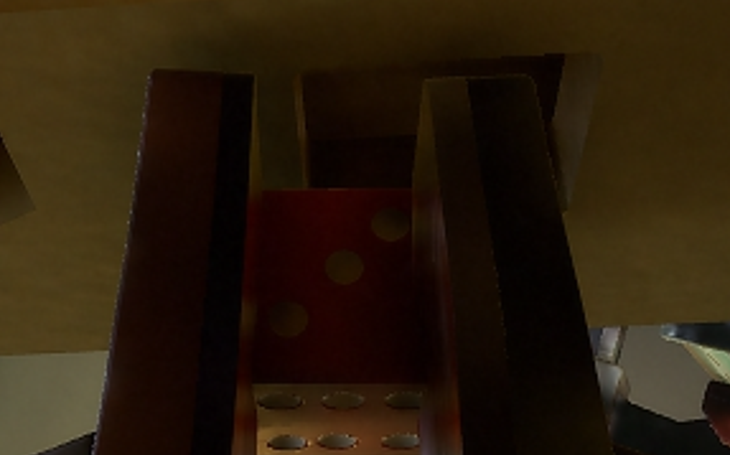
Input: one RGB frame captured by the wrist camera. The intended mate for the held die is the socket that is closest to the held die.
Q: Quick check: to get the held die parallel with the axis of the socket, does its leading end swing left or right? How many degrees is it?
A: Left, 2 degrees
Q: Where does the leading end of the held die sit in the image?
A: (336, 236)
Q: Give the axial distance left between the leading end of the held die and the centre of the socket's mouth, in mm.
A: 3.6 mm
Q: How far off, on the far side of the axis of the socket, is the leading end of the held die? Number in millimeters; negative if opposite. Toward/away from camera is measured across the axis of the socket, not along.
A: 5.2
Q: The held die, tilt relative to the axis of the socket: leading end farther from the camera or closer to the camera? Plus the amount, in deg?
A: 0 degrees
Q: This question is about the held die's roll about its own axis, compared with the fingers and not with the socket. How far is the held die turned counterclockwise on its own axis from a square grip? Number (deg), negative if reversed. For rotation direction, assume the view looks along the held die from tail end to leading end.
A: 2
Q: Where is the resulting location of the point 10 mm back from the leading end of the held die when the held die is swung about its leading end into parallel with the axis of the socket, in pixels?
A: (341, 361)
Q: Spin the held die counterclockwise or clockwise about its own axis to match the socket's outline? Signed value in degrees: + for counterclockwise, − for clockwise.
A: 2
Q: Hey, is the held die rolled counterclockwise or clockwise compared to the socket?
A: Clockwise
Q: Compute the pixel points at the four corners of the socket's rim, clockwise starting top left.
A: (285, 70), (604, 50), (572, 215), (309, 229)
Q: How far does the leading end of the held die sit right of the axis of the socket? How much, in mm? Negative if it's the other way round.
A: -8.1
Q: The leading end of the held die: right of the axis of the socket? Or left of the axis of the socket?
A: Left
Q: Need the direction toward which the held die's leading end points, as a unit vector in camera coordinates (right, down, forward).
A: [0.02, -0.80, 0.60]
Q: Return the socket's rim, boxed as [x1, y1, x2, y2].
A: [285, 50, 604, 229]
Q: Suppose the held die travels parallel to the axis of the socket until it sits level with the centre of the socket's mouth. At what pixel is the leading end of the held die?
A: (335, 195)
